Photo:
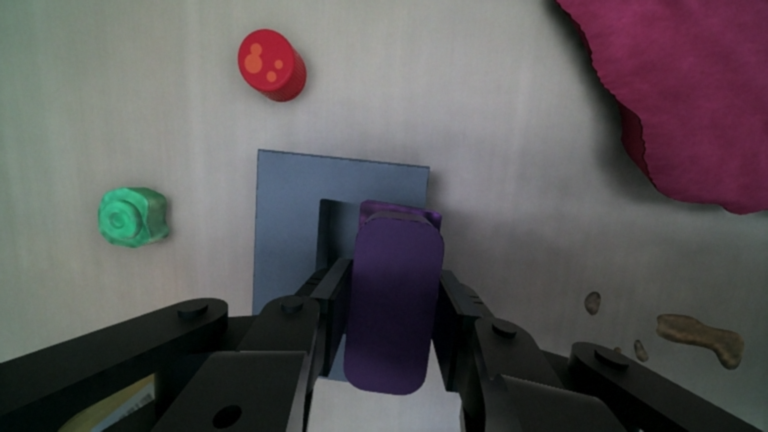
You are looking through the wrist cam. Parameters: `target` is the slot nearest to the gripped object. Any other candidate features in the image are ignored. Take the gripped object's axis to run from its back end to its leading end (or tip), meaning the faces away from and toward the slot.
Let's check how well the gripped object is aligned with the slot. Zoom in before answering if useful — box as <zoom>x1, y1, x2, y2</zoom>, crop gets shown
<zoom>270, 150, 520, 400</zoom>
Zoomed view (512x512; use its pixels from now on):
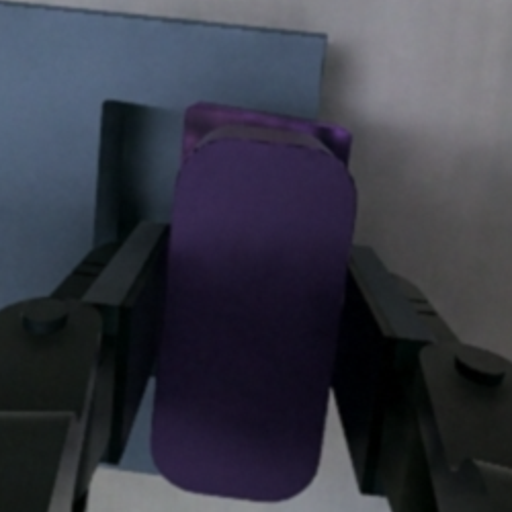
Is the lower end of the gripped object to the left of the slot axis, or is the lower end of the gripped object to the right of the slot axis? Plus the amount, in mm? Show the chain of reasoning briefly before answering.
Leading end at (250, 251), slot at (161, 248)
Gap along the axis ≈ 1.4 mm
Pushed straight in, it lands at (250, 249)
Its miss has a component of 85.5 px to the right
Scale that way ≈ 4.33 px/mm
Offset = 85.5 / 4.33 = 19.7 mm
Answer: 19.7 mm right
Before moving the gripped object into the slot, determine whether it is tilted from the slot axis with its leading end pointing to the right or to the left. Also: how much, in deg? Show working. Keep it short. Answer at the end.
Leading end at (250, 251)
30 mm back along its center line: (249, 315)
If it were straight, that would be at (246, 316)
The difference has a component of 1.9 px to the right
At about 6.0 px/mm, that's 1.9 / 6.0 = 0.3 mm
Its back end leans asin(0.3 / 30) = 1° that way, so its leading end points to the left
Answer: 1° left
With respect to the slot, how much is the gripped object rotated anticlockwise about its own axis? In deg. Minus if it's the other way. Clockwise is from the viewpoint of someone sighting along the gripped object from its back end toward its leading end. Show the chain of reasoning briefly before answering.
Across its leading end, its midline runs from (180, 243) to (320, 259)
Matched to the slot, that would run from (180, 243) to (320, 259)
So it's rolled about 0°
Answer: 0
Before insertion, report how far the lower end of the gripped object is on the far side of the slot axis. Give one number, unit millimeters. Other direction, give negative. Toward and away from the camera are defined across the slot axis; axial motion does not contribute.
-6.0
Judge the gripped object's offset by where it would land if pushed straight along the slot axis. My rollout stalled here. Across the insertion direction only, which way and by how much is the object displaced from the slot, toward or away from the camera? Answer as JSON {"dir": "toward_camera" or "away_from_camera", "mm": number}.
{"dir": "toward_camera", "mm": 6.0}
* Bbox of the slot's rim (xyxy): [83, 99, 246, 387]
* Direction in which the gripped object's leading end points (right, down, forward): [0.04, -0.12, 0.99]
